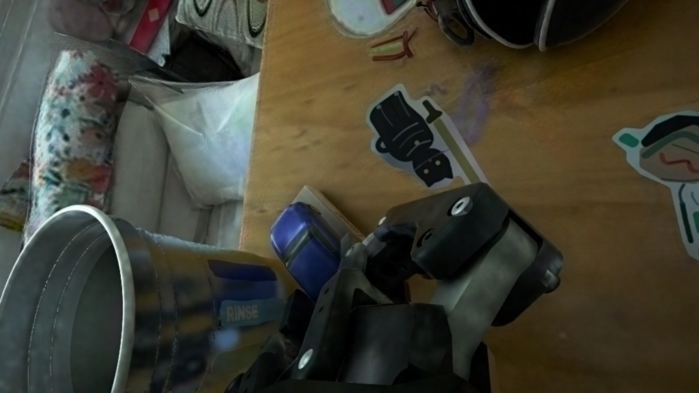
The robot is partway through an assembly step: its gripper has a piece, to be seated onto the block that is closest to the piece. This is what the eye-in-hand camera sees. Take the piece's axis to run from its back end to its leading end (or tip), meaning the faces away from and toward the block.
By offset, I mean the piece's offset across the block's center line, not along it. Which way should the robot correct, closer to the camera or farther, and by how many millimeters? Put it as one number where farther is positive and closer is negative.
+2.8 mm
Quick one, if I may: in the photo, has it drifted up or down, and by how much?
Down, 9.8 mm
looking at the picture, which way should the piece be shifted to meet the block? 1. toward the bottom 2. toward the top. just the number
2
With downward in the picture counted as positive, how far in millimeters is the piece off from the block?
+9.8 mm
